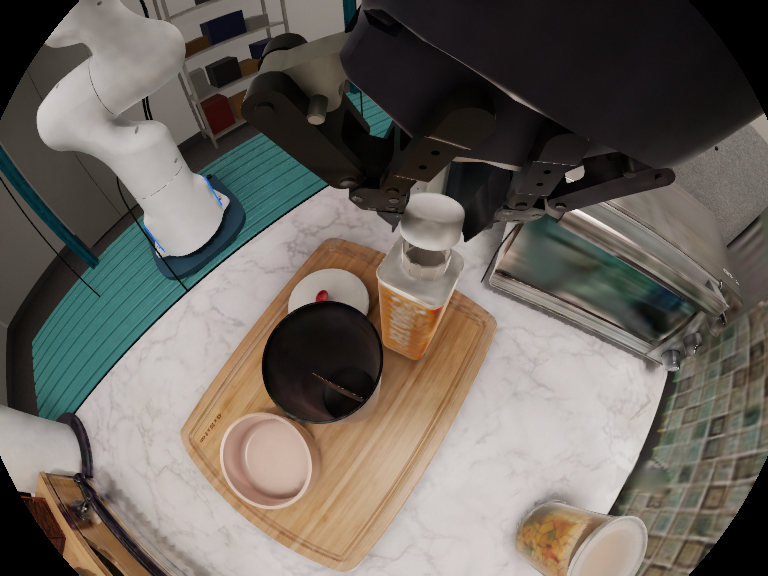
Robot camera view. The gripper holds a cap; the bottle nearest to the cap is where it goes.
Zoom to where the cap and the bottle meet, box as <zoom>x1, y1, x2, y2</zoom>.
<zoom>370, 190, 480, 300</zoom>
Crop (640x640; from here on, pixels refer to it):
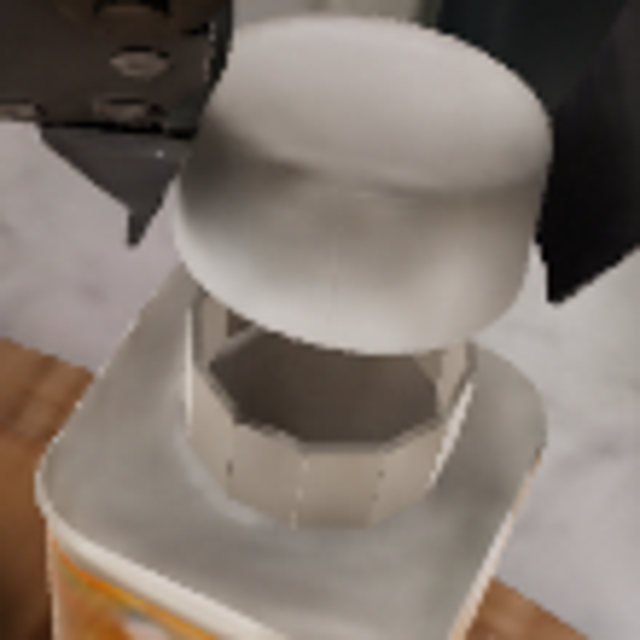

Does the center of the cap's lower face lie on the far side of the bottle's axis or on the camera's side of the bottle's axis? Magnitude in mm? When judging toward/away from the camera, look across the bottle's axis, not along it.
Far side, 0.2 mm

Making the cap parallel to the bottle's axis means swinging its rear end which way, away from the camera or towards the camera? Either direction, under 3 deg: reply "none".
Towards
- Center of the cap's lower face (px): (349, 246)
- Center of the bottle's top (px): (333, 335)
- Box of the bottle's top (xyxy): [190, 226, 477, 455]
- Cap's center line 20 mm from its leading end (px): (375, 100)
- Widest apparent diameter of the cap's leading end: 356 px
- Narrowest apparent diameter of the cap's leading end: 201 px
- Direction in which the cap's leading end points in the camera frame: [-0.05, 0.69, 0.72]
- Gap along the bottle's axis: 17.0 mm
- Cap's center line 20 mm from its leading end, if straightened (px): (369, 128)
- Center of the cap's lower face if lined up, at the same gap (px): (349, 247)
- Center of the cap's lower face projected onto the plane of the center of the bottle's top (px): (333, 334)
